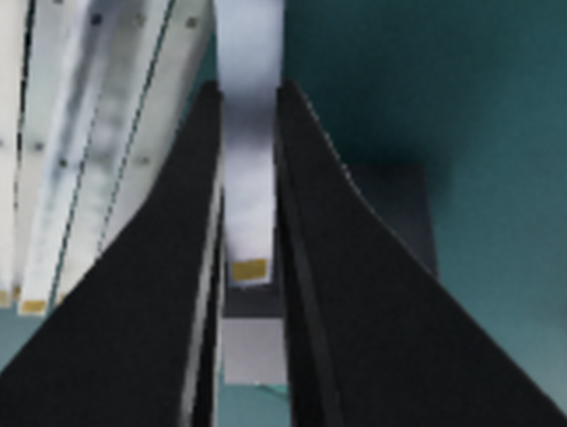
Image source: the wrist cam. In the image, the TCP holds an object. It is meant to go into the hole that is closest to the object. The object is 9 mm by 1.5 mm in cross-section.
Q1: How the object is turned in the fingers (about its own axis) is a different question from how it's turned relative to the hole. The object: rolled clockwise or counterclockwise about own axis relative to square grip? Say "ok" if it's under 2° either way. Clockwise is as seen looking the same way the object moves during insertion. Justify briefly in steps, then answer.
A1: Across its leading end, its midline runs from [228, 285] to [269, 280]
Square in the fingers, that would run from [228, 283] to [270, 282]
So it's rolled about 7° counterclockwise
=> Counterclockwise
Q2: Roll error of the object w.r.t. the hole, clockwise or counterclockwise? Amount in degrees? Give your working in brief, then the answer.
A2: Across its leading end, its midline runs from [228, 285] to [269, 280]
Matched to the hole, that would run from [228, 282] to [270, 283]
So it's rolled about 9° counterclockwise
=> Counterclockwise, 9°
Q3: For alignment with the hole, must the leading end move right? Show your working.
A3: Leading end at [249, 282], hole at [266, 291]
Gap along the axis ≈ 3.8 mm
Pushed straight in, it lands at [249, 290]
Its miss has a component of 17.1 px left
Scale that way ≈ 4.55 px/mm
Offset = 17.1 / 4.55 = 3.8 mm
=> Yes
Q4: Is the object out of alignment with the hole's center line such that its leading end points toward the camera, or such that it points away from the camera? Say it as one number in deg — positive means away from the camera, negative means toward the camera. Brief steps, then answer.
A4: Leading end at [249, 282]
50 mm back along its center line: [249, 160]
If it were straight, that would be at [249, 146]
The difference has a component of 13.8 px toward the camera
At about 4.72 px/mm, that's 13.8 / 4.72 = 2.9 mm
Its back end leans asin(2.9 / 50) = 3° that way, so its leading end points away from the camera
=> 3
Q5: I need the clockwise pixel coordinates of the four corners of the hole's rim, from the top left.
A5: [243, 286], [289, 286], [289, 296], [243, 296]
